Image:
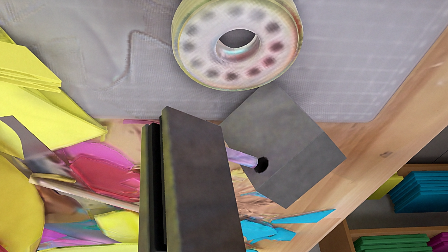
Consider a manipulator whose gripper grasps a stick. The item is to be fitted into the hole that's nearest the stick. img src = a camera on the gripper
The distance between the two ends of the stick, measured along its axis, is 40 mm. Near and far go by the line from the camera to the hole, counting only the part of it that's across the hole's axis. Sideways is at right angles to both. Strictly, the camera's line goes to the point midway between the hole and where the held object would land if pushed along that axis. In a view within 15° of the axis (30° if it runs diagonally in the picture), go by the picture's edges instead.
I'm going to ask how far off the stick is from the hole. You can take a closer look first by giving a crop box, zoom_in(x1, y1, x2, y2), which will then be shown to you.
zoom_in(200, 100, 300, 200)
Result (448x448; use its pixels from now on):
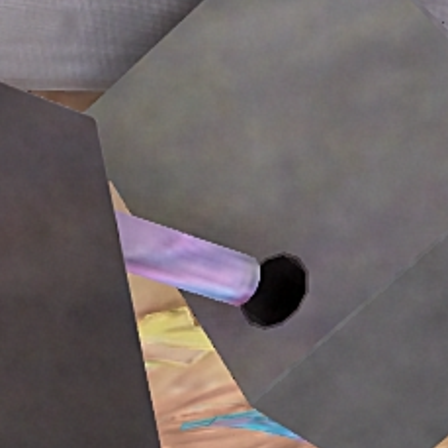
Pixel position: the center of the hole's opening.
(274, 290)
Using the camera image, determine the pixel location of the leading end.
(242, 280)
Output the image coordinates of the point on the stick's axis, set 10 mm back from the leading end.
(180, 260)
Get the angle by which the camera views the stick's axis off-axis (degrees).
45°
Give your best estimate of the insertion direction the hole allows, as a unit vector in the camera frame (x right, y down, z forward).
[0.57, 0.44, 0.69]
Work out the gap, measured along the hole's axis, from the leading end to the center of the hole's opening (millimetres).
1.4 mm
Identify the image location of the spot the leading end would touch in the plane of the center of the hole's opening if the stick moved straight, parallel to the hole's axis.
(248, 285)
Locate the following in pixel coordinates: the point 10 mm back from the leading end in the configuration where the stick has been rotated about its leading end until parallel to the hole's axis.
(195, 246)
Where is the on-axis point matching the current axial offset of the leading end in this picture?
(267, 286)
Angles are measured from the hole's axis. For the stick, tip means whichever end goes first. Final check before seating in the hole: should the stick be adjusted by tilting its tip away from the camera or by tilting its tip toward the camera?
It should be adjusted by tilting its tip 5° away from the camera.
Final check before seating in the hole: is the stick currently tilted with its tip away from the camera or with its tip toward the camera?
It is tilted with its tip 5° toward the camera.
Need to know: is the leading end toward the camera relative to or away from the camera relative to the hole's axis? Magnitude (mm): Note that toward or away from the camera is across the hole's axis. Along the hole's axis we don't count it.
away, 3.4 mm
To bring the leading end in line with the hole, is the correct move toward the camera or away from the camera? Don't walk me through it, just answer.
toward
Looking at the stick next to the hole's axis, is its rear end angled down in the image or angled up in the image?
down
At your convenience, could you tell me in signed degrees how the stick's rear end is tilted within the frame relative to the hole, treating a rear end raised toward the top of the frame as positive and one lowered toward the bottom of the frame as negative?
-12°
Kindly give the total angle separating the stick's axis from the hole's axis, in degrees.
13°
